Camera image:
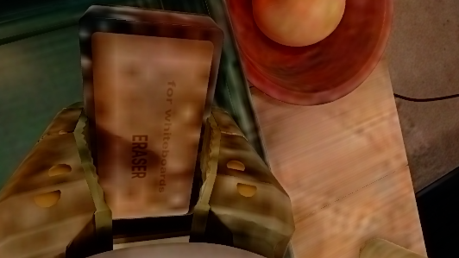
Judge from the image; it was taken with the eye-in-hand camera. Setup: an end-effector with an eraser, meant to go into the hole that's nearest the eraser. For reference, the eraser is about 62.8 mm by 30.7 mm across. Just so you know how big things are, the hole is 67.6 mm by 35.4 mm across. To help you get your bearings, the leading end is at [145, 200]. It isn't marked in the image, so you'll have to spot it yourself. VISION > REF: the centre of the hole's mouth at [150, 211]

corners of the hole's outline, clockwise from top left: [100, 199], [191, 192], [203, 225], [96, 237]
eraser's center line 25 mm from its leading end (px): [146, 172]
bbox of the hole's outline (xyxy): [96, 192, 203, 237]
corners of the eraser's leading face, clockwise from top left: [100, 185], [186, 182], [192, 215], [94, 222]
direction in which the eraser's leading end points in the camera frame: [-0.14, 0.87, 0.47]
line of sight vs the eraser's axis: 43 degrees
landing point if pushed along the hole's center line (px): [144, 214]
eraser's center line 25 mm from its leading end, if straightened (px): [147, 168]

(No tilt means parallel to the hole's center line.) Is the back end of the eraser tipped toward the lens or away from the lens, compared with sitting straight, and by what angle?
Toward the lens, 9°

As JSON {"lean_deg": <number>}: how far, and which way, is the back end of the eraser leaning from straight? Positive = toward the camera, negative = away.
{"lean_deg": 9}

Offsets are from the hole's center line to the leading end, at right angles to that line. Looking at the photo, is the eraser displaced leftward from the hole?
Yes

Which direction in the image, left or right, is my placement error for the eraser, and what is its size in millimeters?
Left, 4.0 mm

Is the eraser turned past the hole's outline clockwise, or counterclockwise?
clockwise

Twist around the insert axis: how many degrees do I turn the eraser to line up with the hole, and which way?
3°, counterclockwise

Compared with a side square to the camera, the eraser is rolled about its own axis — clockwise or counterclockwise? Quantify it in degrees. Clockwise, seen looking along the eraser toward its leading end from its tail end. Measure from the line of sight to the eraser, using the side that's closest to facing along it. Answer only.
counterclockwise, 3 degrees
